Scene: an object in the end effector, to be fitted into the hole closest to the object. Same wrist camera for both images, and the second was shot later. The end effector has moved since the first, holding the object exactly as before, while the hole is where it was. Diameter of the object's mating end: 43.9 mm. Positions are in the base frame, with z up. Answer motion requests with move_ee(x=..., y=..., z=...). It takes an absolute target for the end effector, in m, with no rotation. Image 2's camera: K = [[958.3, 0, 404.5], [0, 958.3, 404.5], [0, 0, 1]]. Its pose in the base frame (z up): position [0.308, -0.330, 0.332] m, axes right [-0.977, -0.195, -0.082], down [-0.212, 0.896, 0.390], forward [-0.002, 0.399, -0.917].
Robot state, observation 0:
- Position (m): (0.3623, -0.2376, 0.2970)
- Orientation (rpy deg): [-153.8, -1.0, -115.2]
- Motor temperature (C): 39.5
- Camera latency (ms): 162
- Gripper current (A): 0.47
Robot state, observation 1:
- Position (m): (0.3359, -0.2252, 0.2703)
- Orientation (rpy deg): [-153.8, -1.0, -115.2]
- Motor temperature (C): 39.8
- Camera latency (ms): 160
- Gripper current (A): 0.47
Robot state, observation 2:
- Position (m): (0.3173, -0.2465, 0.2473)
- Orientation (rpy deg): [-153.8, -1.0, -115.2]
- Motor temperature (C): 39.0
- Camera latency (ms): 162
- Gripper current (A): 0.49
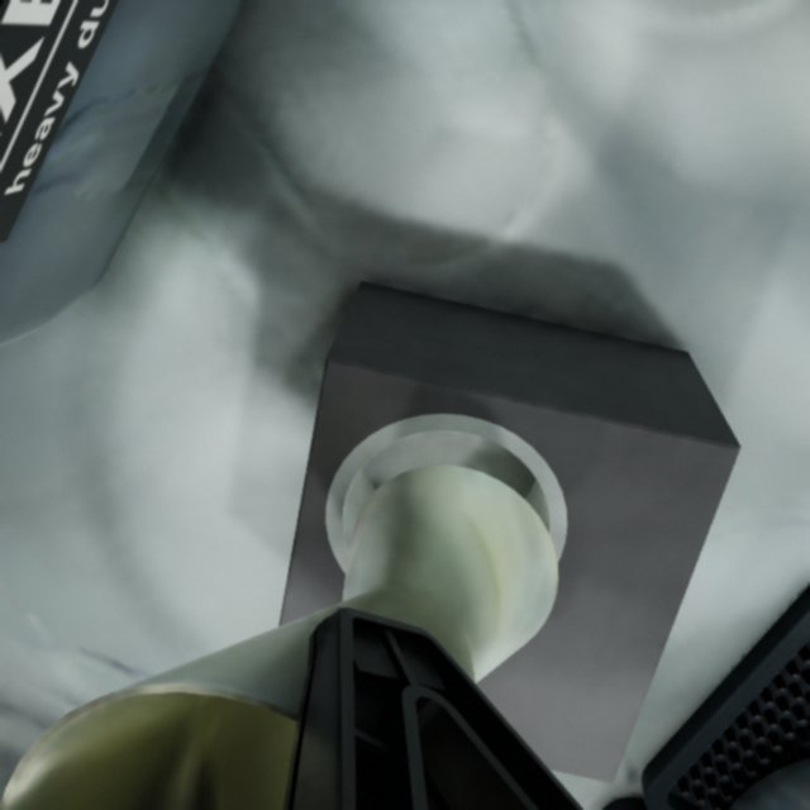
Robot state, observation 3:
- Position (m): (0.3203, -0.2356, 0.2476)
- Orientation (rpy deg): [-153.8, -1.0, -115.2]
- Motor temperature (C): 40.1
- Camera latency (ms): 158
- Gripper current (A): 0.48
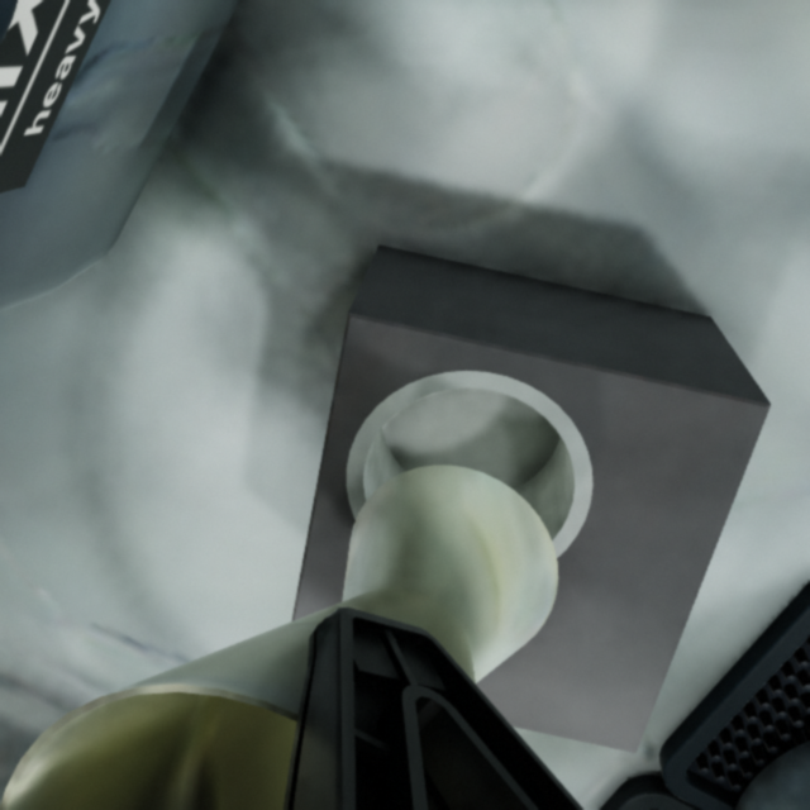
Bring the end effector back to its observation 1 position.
move_ee(x=0.3359, y=-0.2252, z=0.2703)

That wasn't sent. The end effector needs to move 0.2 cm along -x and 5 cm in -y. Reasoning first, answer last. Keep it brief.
Now at (0.3203, -0.2356, 0.2476)
Move by (-0.0020, -0.0500, 0.0000)
x: 0.3203 - 0.0020 = 0.3183
y: -0.2356 - 0.0500 = -0.2856
z: 0.2476 + 0.0000 = 0.2476
So: move_ee(x=0.3183, y=-0.2856, z=0.2476)
